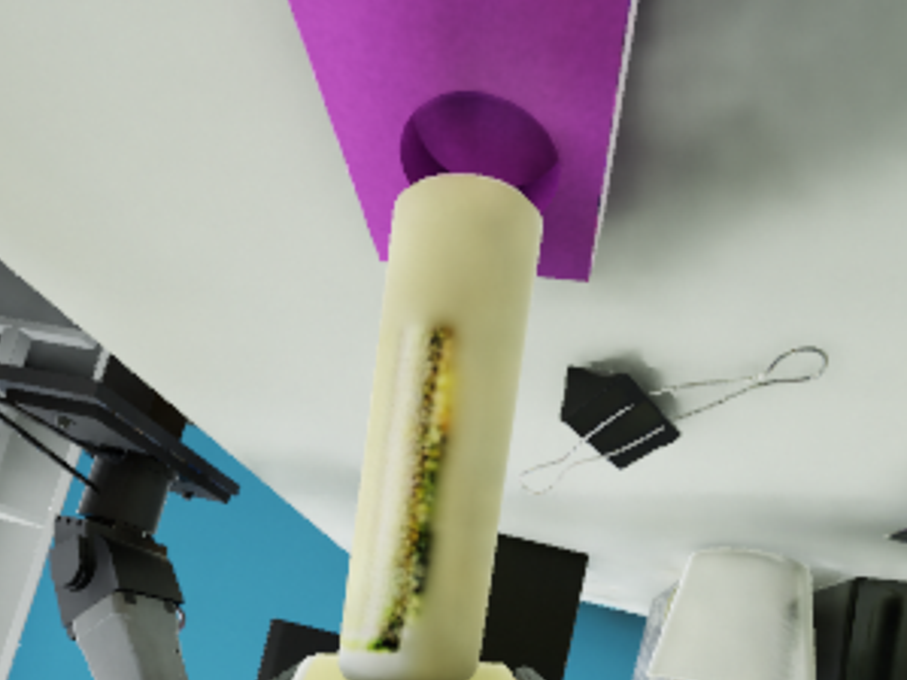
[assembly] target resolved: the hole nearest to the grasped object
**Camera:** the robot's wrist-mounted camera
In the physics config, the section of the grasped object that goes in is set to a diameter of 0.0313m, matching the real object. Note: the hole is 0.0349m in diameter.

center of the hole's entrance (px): (478, 169)
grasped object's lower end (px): (466, 208)
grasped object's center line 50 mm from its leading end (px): (443, 452)
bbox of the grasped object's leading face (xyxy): [397, 167, 536, 241]
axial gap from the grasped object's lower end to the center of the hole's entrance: 11.9 mm
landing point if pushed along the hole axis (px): (478, 158)
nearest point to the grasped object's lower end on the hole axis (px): (466, 218)

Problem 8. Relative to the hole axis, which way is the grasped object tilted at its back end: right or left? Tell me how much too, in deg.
right, 9.4°

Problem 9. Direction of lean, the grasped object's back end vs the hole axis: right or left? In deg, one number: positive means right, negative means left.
9.4

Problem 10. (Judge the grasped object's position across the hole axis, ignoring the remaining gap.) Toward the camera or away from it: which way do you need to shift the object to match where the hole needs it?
Away

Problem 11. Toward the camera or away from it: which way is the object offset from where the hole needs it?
Toward

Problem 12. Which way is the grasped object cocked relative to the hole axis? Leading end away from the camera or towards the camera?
towards

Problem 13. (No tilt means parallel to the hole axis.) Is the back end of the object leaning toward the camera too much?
No
